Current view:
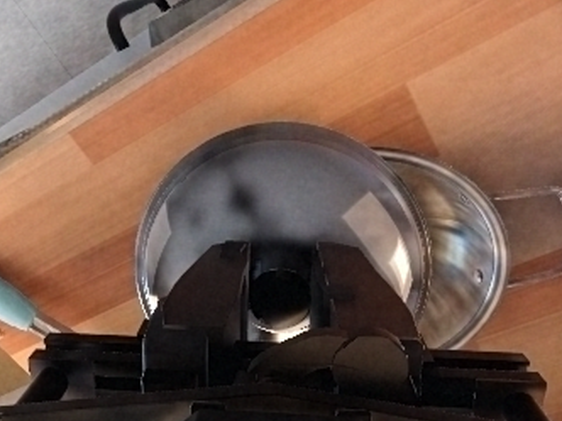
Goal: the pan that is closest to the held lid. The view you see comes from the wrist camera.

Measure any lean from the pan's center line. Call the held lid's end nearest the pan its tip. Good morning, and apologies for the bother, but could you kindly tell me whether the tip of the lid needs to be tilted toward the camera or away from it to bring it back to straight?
Toward

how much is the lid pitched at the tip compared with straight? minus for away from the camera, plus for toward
-16°

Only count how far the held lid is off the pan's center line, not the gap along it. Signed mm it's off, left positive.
25.1 mm

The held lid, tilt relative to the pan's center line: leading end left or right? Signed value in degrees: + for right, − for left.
-3

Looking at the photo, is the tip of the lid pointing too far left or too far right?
It's pointing too far left.

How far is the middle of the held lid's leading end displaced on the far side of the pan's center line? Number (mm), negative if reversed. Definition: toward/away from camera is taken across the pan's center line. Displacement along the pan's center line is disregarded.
-16.3

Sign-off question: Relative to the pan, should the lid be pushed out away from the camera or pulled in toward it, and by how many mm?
Out away from the camera, 16.3 mm

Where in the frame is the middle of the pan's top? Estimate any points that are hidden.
(359, 279)

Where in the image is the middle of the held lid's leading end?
(280, 268)

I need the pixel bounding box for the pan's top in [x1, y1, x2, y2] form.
[219, 147, 510, 381]

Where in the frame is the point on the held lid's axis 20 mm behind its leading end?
(280, 294)

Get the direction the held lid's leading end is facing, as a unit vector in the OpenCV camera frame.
[0.08, -0.19, 0.98]

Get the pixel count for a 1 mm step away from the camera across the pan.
2.4
